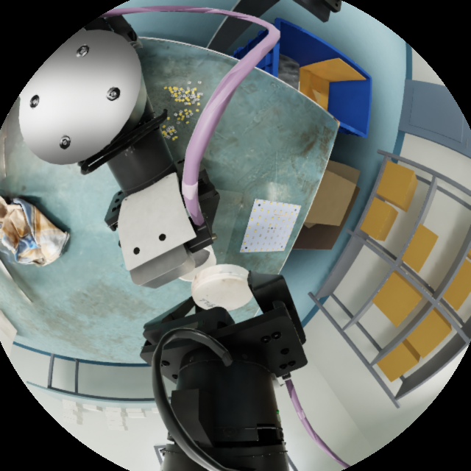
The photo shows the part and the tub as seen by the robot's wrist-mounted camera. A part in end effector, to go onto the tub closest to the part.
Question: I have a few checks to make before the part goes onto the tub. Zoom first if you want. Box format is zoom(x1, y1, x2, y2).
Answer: zoom(150, 200, 290, 340)
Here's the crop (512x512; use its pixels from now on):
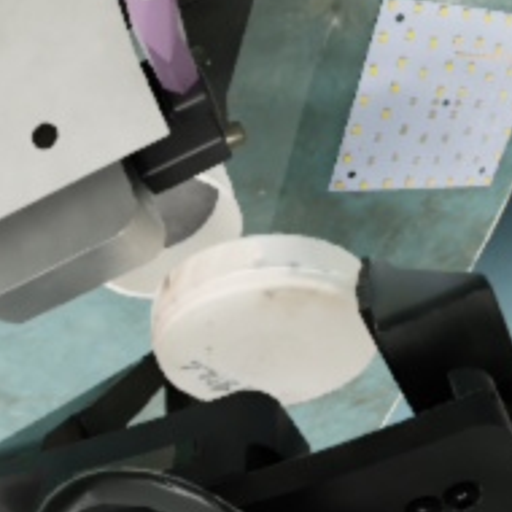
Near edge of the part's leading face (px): (241, 234)
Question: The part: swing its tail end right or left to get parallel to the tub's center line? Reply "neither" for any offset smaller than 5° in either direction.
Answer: Right
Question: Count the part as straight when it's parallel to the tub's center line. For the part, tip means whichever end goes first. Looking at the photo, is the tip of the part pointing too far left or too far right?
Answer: It's pointing too far right.
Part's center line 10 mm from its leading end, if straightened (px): (275, 335)
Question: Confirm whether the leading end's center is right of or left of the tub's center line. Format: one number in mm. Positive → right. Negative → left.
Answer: 21.5
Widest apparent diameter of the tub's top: 164 px
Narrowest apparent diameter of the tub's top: 124 px
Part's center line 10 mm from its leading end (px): (268, 338)
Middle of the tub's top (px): (162, 238)
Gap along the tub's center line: 39.4 mm
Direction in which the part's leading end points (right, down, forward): [-0.15, -0.60, 0.79]
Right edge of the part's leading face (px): (373, 287)
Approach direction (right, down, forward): [-0.36, -0.51, 0.78]
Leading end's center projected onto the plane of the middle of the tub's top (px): (227, 222)
